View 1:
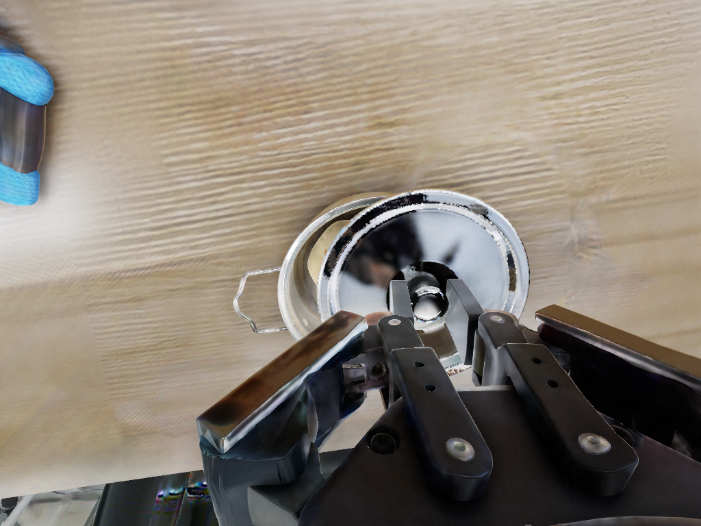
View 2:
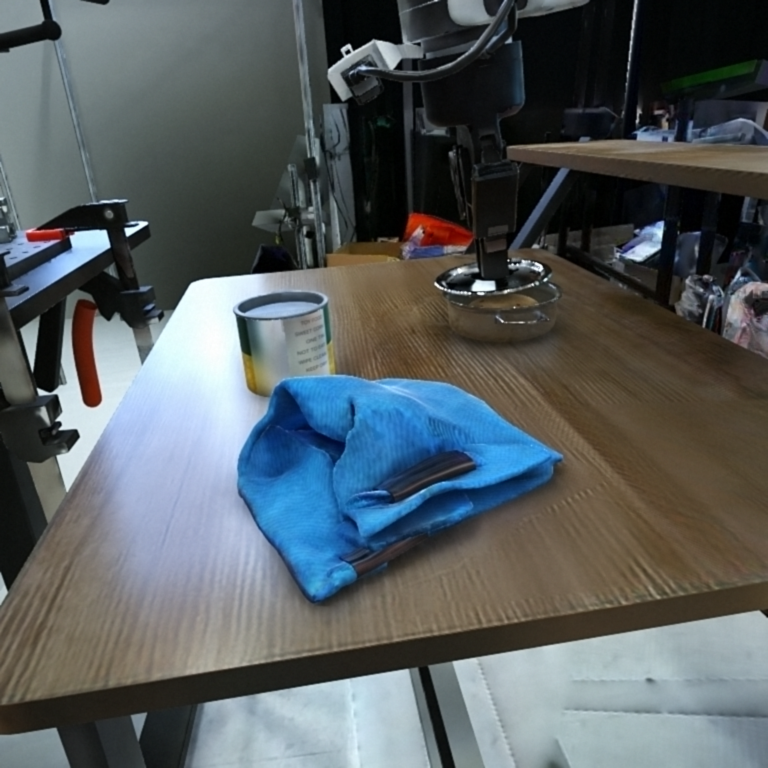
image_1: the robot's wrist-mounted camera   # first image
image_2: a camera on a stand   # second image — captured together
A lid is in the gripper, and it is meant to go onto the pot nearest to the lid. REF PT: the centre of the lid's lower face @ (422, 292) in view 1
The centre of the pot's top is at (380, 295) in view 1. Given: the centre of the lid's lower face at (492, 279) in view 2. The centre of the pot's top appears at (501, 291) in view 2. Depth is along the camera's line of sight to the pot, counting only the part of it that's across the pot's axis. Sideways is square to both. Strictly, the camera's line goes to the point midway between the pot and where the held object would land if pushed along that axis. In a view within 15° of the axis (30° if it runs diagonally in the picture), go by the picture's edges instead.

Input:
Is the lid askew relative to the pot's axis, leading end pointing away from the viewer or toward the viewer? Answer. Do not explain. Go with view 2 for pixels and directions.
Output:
away

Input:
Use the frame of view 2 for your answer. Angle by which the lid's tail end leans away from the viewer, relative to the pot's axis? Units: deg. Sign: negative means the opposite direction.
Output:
-3

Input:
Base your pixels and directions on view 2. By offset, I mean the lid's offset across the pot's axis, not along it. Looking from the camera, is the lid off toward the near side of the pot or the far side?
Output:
Far side

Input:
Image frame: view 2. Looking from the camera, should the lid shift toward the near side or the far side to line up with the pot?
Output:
Near side
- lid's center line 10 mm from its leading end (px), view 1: (426, 302)
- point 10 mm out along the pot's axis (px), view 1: (383, 306)
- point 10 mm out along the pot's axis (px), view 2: (501, 279)
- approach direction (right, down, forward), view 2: [0.07, 0.92, 0.39]
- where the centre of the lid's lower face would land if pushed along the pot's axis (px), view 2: (492, 286)
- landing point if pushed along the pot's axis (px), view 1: (419, 286)
